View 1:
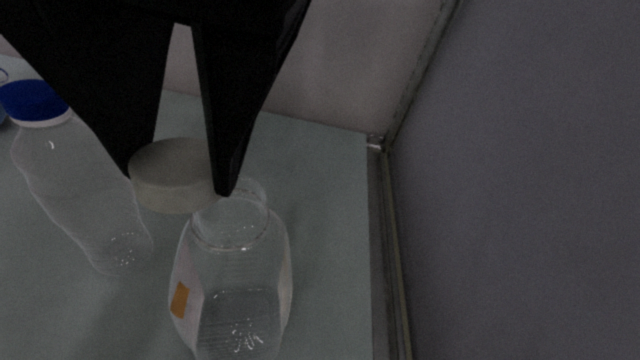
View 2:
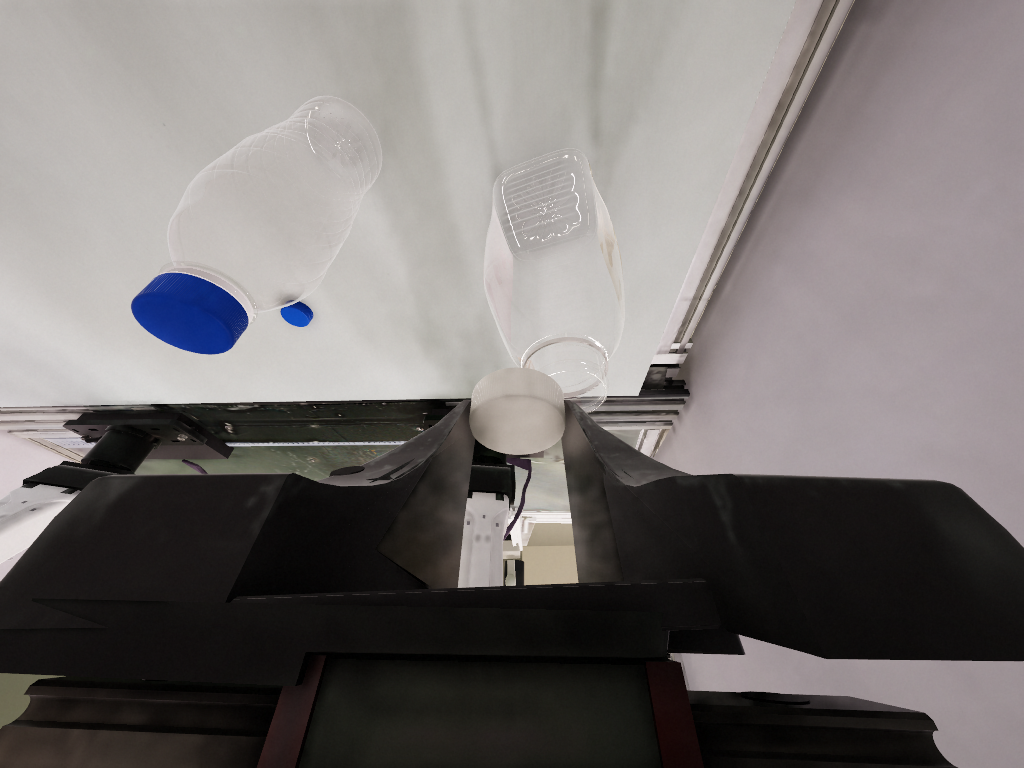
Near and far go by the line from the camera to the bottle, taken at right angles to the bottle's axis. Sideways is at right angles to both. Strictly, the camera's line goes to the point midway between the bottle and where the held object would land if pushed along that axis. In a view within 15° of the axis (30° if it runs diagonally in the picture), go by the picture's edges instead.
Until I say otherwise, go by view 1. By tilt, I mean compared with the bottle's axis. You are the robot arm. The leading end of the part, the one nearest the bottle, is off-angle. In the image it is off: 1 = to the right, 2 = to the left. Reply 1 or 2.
2

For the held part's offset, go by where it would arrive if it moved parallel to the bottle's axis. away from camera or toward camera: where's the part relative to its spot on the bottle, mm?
away from camera, 12.0 mm

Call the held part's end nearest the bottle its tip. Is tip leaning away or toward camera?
toward

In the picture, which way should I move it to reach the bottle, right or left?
right

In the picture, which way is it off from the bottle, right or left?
left

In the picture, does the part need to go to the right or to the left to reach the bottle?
It needs to go to the right.
